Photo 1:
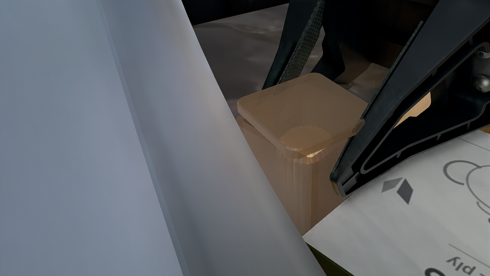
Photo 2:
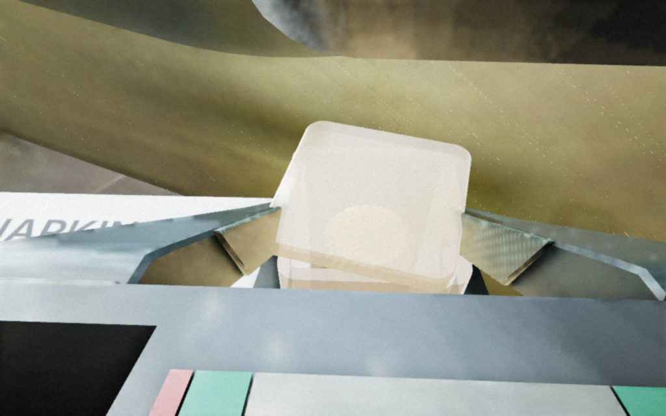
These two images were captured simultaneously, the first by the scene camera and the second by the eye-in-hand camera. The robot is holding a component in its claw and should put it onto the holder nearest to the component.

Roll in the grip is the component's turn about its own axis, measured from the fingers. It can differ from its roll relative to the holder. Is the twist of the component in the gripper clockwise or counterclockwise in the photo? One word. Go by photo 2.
clockwise
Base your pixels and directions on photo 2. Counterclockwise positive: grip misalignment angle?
-13°
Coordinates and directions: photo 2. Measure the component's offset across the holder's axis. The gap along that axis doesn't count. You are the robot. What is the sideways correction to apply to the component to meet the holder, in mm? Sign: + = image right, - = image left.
+1 mm
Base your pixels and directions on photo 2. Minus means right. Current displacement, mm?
1 mm
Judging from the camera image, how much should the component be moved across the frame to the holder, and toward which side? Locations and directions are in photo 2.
1 mm toward the right
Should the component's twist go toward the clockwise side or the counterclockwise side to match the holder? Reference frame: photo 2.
counterclockwise
